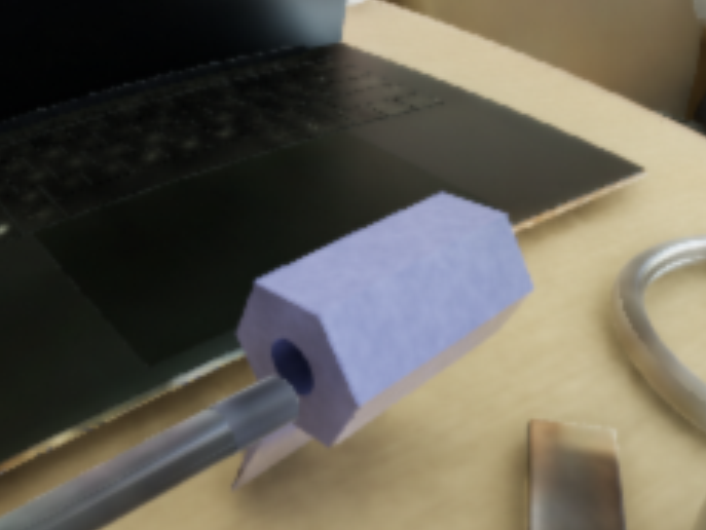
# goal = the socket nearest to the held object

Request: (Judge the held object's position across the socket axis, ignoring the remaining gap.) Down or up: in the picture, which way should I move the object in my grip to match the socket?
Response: up
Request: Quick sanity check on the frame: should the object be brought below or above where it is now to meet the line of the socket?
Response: Above
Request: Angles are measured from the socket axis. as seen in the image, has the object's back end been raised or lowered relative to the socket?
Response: it's been raised.
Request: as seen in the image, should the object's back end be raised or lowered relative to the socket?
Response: it should be lowered.
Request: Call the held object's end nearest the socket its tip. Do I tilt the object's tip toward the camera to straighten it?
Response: Yes.
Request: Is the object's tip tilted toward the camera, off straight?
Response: No.
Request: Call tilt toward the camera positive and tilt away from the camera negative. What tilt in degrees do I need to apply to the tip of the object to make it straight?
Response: +5°
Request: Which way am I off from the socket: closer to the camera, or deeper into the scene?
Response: Closer to the camera.
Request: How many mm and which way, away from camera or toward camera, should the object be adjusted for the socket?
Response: 5 mm away from the camera.
